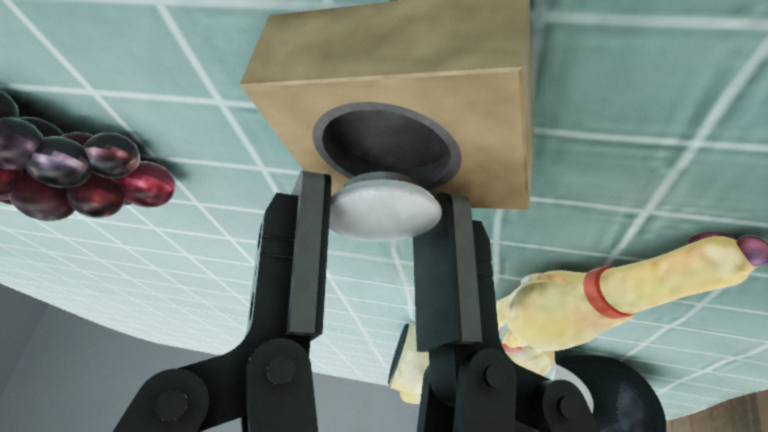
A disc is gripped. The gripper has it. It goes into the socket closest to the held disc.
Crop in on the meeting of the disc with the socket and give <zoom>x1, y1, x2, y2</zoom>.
<zoom>270, 60, 510, 300</zoom>
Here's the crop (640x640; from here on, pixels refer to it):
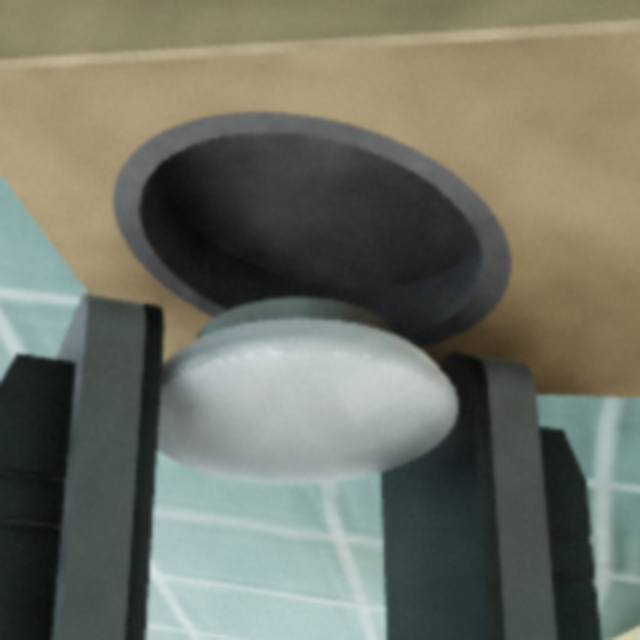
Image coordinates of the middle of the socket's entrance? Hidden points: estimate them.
[309, 248]
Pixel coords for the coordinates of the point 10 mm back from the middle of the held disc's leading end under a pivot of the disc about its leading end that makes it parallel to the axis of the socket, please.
[274, 442]
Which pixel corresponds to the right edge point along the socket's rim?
[478, 287]
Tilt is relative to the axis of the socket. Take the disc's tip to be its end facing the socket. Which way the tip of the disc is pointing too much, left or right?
It points too much to the left.
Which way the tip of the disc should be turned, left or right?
It should be turned to the right.
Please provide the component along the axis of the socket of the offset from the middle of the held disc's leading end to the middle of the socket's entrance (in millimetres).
7.5
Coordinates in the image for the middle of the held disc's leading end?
[295, 348]
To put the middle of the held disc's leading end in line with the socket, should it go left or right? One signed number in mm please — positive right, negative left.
-0.9
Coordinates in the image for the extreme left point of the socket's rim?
[139, 208]
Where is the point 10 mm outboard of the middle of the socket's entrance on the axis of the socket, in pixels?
[288, 339]
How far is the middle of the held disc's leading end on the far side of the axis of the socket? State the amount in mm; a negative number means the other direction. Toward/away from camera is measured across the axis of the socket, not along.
5.8
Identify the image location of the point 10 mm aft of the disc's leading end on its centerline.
[297, 445]
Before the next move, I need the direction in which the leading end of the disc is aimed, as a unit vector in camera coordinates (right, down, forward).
[-0.02, -0.91, 0.42]
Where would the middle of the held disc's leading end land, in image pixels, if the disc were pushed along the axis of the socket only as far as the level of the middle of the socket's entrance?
[311, 282]
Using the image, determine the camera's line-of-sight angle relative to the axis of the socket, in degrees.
56
